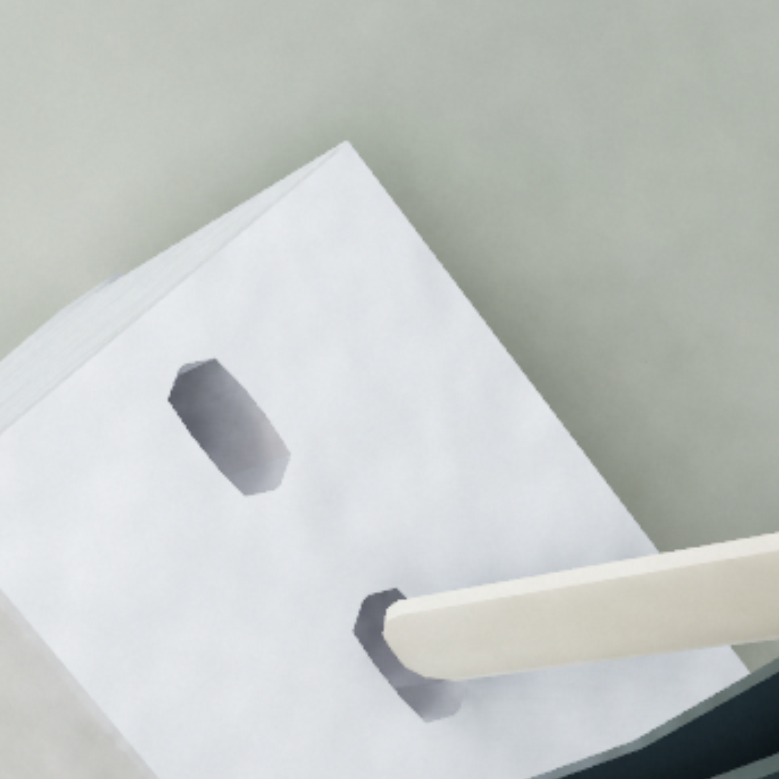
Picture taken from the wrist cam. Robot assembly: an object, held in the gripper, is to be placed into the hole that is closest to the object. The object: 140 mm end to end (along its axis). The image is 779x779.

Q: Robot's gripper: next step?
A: Tilt the object's tail end 11.0° nearer to the camera, pivoting on its leading end. Shift the object 2 mm further from the camera. Then push it straight in.
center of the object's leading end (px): (395, 645)
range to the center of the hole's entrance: 13.4 cm
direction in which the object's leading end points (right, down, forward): [-0.61, 0.15, 0.77]
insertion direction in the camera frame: [-0.45, 0.13, 0.88]
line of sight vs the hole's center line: 27.9°
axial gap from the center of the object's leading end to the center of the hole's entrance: 2 mm
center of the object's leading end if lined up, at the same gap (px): (425, 653)
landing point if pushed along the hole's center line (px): (382, 647)
